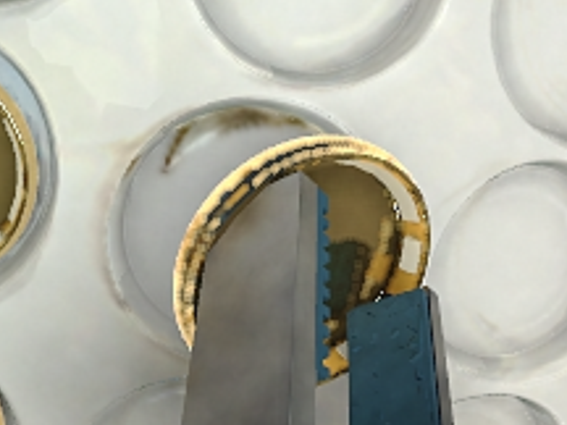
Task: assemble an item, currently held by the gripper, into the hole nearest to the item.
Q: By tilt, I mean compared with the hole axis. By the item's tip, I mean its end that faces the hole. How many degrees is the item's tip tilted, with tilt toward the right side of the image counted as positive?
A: -16°
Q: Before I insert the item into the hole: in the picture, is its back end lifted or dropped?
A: Dropped
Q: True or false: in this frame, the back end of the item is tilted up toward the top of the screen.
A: False
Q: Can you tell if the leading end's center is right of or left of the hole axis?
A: Right
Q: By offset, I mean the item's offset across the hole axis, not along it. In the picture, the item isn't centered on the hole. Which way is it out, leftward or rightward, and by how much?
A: Rightward, 5.6 mm
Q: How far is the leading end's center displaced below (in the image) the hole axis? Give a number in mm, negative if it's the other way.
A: -4.1
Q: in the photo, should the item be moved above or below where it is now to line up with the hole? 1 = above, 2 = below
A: 2
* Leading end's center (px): [300, 262]
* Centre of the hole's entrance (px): [253, 239]
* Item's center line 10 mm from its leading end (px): [321, 281]
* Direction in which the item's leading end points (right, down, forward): [-0.52, -0.22, 0.82]
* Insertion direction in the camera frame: [-0.28, -0.04, 0.96]
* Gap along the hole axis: 34.3 mm
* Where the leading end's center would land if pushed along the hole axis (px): [272, 225]
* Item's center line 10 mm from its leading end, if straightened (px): [310, 275]
